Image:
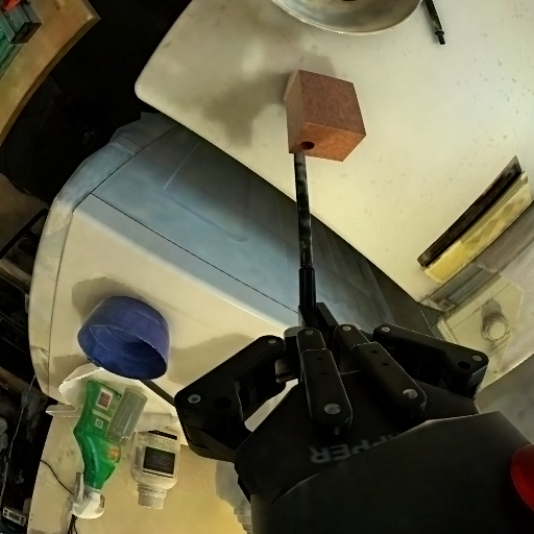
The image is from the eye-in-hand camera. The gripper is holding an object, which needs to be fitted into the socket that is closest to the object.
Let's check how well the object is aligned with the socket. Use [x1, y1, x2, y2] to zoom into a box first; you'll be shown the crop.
[240, 100, 350, 210]
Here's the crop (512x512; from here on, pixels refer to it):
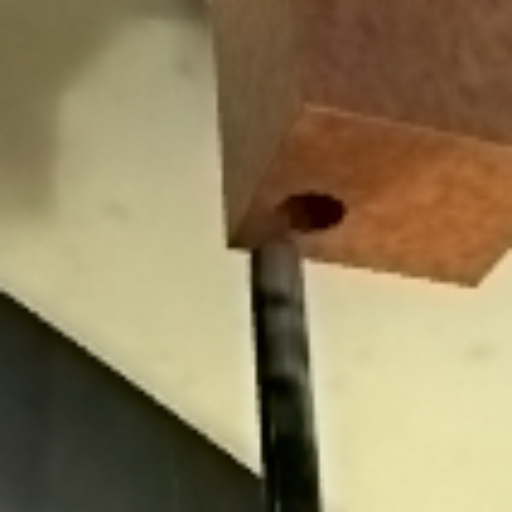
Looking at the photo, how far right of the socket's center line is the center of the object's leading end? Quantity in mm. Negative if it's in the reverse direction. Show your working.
Leading end at (274, 250), socket at (310, 212)
Gap along the axis ≈ 3.9 mm
Pushed straight in, it lands at (272, 229)
Its miss has a component of 38.9 px left
Scale that way ≈ 6.4 px/mm
Offset = 38.9 / 6.4 = 6.1 mm
Answer: -6.1
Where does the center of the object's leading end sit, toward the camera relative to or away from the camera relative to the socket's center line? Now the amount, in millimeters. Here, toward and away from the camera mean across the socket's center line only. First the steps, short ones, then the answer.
Leading end at (274, 250), socket at (310, 212)
Gap along the axis ≈ 3.9 mm
Pushed straight in, it lands at (272, 229)
Its miss has a component of 14.7 px away from the camera
Scale that way ≈ 3.56 px/mm
Offset = 14.7 / 3.56 = 4.1 mm
Answer: Away, 4.1 mm
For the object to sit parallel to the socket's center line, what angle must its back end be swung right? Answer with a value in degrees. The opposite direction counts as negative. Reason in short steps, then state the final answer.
Leading end at (274, 250)
30 mm back along its center line: (288, 420)
If it were straight, that would be at (285, 420)
The difference has a component of 2.7 px right
At about 6.79 px/mm, that's 2.7 / 6.79 = 0.4 mm
Its back end leans asin(0.4 / 30) = 1° that way, so its leading end points left
Answer: -1
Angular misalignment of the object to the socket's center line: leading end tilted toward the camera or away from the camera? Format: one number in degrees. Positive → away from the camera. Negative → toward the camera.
0
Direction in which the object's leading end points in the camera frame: [-0.02, -0.99, 0.16]
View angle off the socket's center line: 55 degrees
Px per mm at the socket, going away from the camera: 3.6
